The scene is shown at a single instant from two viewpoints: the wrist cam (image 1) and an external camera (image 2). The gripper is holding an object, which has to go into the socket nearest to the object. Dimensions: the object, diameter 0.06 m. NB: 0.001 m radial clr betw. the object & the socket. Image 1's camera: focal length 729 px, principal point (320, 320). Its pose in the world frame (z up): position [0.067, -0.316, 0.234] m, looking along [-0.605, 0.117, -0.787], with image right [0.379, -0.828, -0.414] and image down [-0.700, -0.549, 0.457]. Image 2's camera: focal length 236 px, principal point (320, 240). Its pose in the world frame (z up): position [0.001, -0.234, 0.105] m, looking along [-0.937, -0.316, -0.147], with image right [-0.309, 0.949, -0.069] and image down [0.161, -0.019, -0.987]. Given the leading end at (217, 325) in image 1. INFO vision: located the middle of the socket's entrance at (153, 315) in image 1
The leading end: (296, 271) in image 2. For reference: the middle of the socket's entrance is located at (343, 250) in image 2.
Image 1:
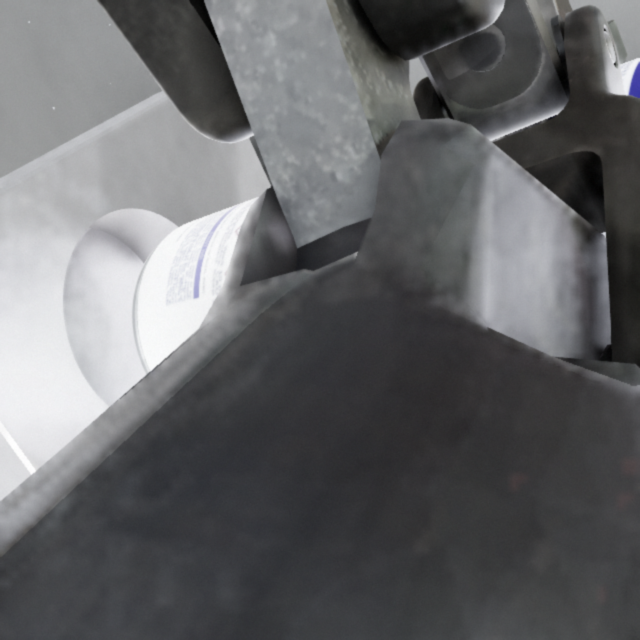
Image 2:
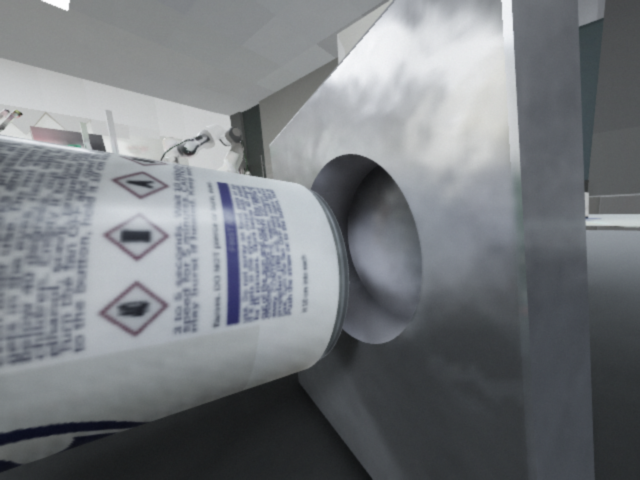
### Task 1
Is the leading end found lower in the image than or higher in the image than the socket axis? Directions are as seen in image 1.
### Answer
lower
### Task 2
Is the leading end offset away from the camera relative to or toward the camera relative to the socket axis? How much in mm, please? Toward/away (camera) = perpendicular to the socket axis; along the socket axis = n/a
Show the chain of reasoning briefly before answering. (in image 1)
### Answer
Image 1: leading end at (217, 325), socket at (153, 315)
Image 2: leading end at (296, 271), socket at (343, 250)
Let g be the gap along the axis, d the offset away from image 1's camera, and s the offset downward in image 1
s ≈ 6.3 mm
In image 1 it looks 16.9 mm out along the axis: 0.72 g + 0.7 d - 0.01 s = 16.9
In image 2 it looks 4.4 mm across the axis (down is positive): 0.83 d - 0.55 s = 4.4
Solving: g = 14.3 mm, d = 9.5 mm
Final answer: away, 9.5 mm
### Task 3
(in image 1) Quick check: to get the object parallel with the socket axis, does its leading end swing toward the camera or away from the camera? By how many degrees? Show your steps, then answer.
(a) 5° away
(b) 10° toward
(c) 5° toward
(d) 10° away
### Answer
Leading end at (217, 325)
10 mm back along its center line: (240, 320)
If it were straight, that would be at (244, 320)
The difference has a component of 3.7 px toward the camera
At about 2.2 px/mm, that's 3.7 / 2.2 = 1.7 mm
Its back end leans asin(1.7 / 10) = 10° that way, so its leading end points away from the camera
Final answer: b
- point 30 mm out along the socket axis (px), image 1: (235, 298)
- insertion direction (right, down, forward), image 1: [-0.84, 0.14, 0.53]
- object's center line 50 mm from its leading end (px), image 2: (106, 285)
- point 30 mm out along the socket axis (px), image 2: (256, 266)
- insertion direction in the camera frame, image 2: [0.87, -0.13, 0.48]
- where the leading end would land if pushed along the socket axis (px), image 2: (331, 264)
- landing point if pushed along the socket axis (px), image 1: (180, 332)
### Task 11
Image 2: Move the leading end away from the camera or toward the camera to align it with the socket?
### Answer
toward
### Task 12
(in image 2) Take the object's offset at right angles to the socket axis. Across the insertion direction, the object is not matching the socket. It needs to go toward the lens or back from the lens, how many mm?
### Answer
Toward the lens, 10.6 mm.
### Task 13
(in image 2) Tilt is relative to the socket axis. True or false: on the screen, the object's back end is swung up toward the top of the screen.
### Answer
True
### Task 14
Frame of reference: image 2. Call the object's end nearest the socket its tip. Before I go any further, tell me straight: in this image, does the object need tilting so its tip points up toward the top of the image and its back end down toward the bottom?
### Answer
Yes
